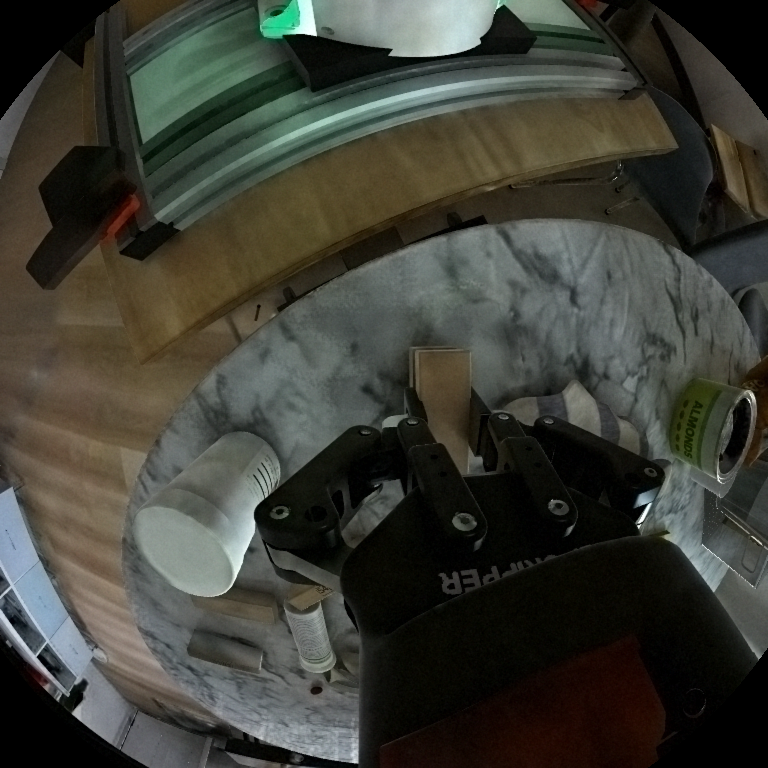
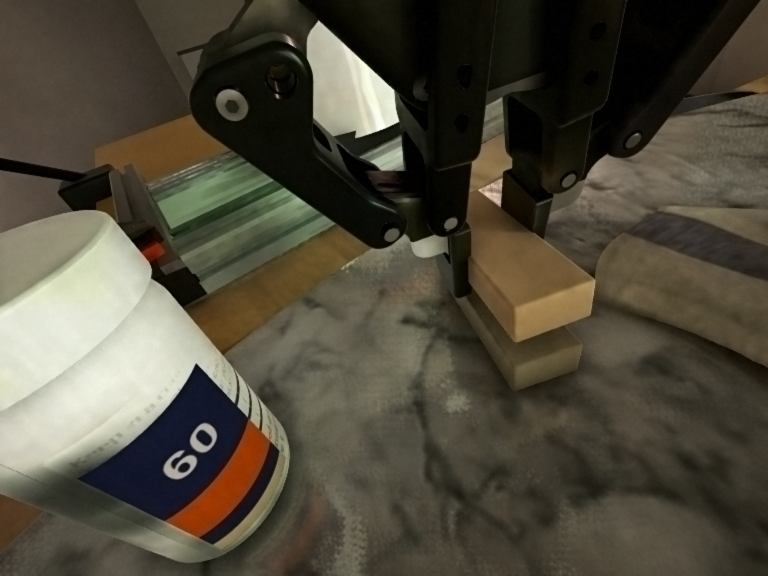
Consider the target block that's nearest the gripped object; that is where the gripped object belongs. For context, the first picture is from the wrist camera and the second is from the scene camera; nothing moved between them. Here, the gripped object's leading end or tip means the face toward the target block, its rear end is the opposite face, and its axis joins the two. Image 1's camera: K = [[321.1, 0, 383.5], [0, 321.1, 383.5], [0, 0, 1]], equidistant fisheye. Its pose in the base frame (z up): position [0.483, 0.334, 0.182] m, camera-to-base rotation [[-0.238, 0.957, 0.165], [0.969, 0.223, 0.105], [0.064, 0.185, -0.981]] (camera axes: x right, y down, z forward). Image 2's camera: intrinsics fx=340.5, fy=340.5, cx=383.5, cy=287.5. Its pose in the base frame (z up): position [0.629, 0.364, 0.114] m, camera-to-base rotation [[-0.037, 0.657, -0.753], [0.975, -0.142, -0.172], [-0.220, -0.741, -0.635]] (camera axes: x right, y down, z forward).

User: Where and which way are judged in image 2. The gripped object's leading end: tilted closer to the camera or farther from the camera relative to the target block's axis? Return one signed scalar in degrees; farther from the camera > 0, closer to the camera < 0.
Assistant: -1

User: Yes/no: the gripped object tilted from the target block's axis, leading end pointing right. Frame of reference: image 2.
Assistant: yes

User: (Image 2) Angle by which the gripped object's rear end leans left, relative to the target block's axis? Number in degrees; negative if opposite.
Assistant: 3

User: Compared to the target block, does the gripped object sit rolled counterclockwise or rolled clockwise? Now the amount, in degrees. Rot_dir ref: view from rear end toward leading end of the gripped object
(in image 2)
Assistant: 0°

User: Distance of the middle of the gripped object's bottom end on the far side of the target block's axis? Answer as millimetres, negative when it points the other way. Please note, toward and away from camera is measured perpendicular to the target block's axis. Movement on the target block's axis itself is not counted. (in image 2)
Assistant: -0.5
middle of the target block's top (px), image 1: (435,415)
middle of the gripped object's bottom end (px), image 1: (439,422)
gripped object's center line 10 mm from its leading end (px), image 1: (443,428)
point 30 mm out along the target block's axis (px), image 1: (449,433)
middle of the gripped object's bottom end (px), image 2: (494,266)
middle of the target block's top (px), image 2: (495,288)
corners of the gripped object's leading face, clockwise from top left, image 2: (432,234), (480,216), (592,316), (514,344)
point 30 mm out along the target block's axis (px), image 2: (494,226)
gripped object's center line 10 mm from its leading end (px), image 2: (492,244)
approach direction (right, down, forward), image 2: [0.22, 0.74, 0.63]
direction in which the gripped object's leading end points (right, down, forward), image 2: [0.26, 0.75, 0.61]
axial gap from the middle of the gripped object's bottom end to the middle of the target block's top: 12.2 mm
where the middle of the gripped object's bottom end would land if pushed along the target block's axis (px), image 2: (494,289)
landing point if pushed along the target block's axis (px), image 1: (434,416)

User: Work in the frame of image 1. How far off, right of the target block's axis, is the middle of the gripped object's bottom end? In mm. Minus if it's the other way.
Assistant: -0.5

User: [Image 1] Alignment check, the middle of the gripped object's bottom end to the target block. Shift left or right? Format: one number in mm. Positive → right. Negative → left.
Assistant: 0.5

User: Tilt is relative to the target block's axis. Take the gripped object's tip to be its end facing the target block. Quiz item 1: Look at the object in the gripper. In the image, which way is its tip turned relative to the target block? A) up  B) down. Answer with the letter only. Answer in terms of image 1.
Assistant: B

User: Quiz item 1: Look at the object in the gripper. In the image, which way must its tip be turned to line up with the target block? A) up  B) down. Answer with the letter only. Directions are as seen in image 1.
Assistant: A
